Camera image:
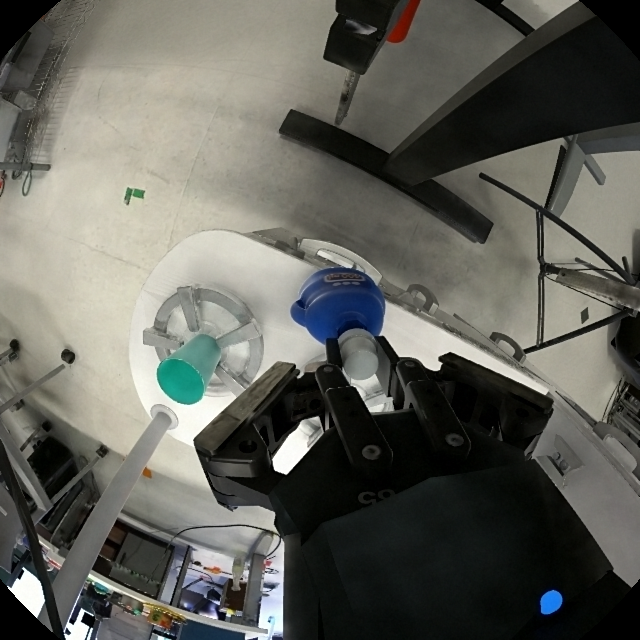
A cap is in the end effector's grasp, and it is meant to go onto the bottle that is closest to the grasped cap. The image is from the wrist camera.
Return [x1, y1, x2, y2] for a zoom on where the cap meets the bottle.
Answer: [310, 290, 410, 390]
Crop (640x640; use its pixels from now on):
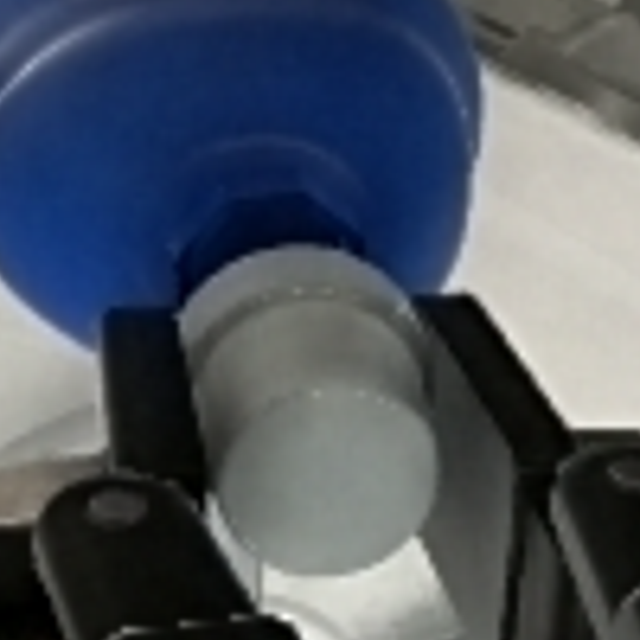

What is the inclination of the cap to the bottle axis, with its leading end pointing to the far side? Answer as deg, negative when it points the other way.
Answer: 0

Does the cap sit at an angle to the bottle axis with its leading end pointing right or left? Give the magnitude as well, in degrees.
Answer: 0 deg

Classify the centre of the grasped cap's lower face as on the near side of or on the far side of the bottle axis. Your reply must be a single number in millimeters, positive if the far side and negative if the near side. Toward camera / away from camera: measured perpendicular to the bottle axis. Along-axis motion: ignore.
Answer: +6

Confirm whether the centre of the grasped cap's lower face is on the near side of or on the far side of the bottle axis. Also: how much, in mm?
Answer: far side, 6 mm

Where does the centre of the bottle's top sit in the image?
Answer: (273, 284)

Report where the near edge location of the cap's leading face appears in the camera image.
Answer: (258, 249)

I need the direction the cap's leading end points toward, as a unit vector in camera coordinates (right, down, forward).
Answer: [-0.01, -0.34, 0.94]

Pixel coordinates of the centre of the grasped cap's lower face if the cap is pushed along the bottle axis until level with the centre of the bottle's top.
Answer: (285, 338)

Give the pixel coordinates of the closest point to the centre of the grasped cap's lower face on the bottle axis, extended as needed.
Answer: (281, 310)
